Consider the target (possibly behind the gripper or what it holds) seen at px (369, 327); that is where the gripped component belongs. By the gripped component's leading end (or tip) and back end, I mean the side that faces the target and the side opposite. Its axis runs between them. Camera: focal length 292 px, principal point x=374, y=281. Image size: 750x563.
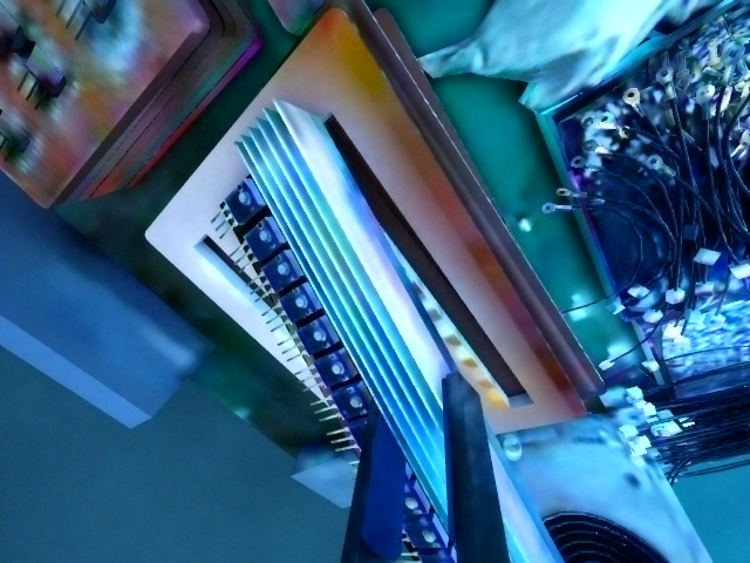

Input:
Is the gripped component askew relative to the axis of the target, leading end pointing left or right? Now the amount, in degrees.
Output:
Right, 16°

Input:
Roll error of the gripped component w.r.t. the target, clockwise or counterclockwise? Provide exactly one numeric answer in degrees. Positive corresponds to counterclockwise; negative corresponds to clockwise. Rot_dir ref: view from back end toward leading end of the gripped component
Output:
0

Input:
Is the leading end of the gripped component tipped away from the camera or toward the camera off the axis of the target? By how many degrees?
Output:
Away, 15°

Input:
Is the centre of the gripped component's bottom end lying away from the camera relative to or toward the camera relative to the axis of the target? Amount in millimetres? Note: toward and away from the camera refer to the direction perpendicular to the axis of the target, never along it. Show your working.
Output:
Leading end at x=387, y=376, target at x=369, y=327
Gap along the axis ≈ 53.4 mm
Pushed straight on, it lands at x=399, y=316
Its miss has a component of 18.9 px toward the camera
Scale that way ≈ 1.03 px/mm
Offset = 18.9 / 1.03 = 18.3 mm
Final answer: Toward, 18.3 mm

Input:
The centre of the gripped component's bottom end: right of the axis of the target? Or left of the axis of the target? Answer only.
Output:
Right

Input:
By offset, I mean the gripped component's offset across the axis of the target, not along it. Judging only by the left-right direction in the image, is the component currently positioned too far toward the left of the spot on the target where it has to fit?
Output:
No
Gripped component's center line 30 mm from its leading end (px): x=363, y=409
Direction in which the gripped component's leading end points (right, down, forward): [0.41, -0.22, 0.89]
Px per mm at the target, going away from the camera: 1.0
